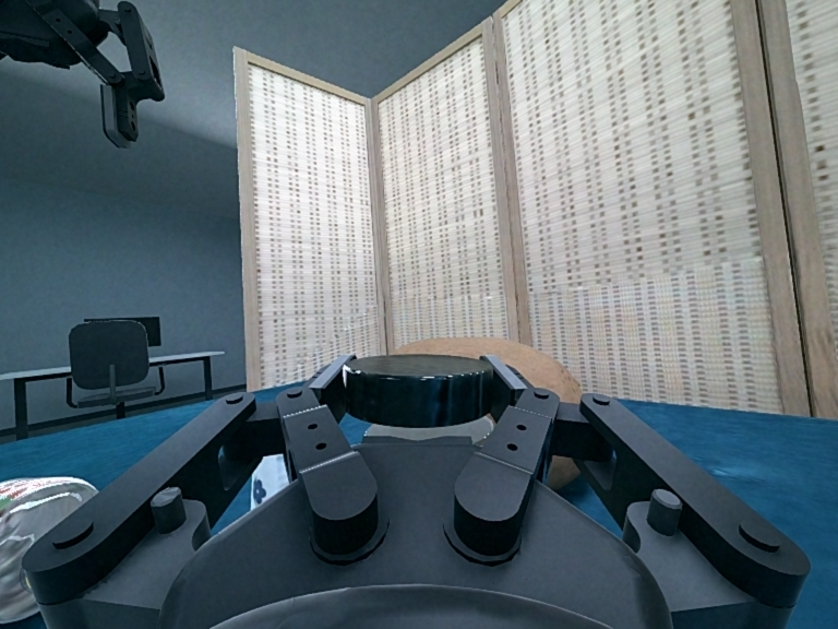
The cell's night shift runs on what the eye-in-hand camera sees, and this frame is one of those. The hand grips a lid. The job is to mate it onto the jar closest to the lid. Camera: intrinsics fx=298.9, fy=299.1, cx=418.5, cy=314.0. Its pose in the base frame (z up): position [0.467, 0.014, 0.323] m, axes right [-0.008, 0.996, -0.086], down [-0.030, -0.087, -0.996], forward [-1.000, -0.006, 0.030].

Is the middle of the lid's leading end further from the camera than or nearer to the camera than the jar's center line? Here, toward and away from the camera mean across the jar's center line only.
Nearer
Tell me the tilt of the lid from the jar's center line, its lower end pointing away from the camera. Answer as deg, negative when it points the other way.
+1
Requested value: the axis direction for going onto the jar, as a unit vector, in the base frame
[0.00, 0.00, -1.00]
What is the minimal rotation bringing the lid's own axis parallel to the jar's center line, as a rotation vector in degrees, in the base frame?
[5, -1, 0]
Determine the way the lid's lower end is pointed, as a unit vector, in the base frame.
[-0.02, -0.09, -1.00]
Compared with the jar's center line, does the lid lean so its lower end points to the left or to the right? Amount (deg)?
5° left
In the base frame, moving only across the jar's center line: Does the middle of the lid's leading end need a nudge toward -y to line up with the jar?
No
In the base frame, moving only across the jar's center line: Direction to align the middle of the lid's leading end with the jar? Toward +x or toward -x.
-x
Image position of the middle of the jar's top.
(428, 425)
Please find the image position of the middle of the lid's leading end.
(417, 401)
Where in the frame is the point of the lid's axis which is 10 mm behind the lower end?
(418, 379)
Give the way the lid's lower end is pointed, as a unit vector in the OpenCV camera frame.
[-0.01, 1.00, -0.01]
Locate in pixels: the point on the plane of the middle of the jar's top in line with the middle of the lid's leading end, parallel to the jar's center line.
(420, 428)
